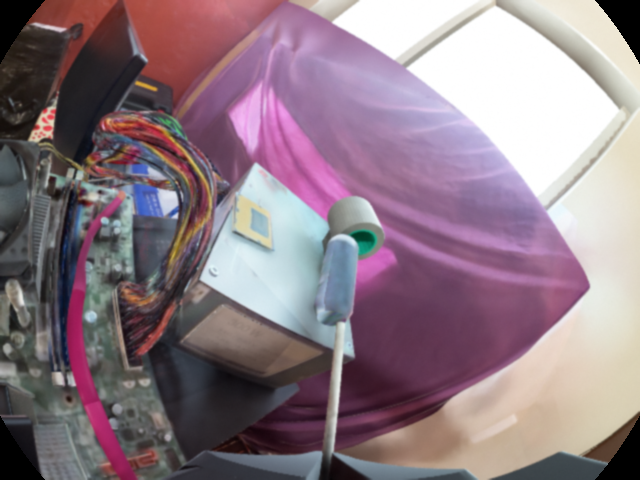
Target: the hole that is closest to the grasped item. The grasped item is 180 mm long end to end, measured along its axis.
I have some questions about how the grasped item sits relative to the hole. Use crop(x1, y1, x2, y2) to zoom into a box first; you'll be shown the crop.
crop(300, 200, 430, 330)
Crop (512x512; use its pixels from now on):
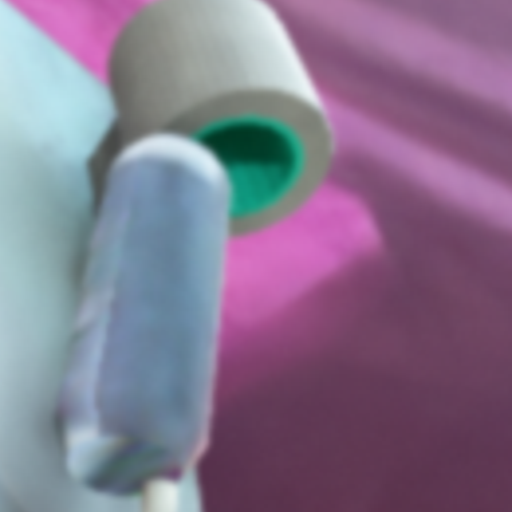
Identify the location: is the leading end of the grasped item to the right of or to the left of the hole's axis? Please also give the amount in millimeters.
Left, 12 mm
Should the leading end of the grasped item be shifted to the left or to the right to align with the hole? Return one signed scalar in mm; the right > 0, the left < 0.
12
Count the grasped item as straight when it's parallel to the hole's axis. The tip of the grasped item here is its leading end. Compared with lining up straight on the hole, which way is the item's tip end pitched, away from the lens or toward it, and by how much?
Away from the lens, 7°
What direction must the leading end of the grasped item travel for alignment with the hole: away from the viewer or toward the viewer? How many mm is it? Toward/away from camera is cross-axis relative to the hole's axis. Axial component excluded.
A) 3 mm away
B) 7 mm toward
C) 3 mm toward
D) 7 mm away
D
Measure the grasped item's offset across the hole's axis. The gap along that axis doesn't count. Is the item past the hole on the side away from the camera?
No
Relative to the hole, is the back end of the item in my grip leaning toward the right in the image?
No
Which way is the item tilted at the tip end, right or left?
Right
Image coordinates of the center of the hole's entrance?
(236, 169)
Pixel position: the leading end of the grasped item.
(170, 170)
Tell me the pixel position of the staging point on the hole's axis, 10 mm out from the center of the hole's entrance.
(250, 207)
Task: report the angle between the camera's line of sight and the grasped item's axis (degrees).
41°
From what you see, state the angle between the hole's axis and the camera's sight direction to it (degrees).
46°
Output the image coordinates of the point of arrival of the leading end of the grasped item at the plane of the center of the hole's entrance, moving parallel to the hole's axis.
(168, 163)
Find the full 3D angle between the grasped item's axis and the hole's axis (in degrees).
16°
